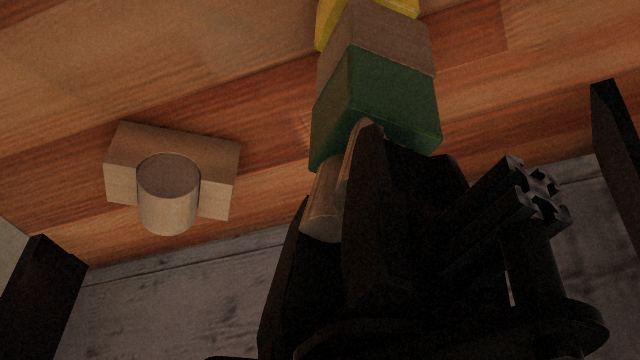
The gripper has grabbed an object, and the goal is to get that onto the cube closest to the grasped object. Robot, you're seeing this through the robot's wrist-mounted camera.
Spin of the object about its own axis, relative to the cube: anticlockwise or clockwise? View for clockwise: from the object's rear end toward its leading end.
Clockwise

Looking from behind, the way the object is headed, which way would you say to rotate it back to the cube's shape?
Counterclockwise.

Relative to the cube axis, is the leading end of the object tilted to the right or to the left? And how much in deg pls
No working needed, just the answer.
Right, 9°

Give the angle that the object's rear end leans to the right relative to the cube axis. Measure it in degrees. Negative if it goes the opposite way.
-9

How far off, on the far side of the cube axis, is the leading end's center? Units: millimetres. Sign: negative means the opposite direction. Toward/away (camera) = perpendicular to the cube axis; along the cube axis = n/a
-0.4

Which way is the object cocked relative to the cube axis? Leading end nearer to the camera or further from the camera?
Further

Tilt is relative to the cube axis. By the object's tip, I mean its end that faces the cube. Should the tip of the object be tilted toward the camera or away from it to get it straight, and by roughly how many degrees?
Toward the camera, 7°

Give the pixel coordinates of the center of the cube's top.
[373, 157]

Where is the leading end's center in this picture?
[374, 165]

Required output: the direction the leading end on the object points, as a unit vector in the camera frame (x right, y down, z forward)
[0.21, -0.66, 0.72]

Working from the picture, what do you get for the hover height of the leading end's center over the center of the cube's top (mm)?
3.6 mm

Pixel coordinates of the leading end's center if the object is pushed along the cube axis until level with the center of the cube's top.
[374, 156]
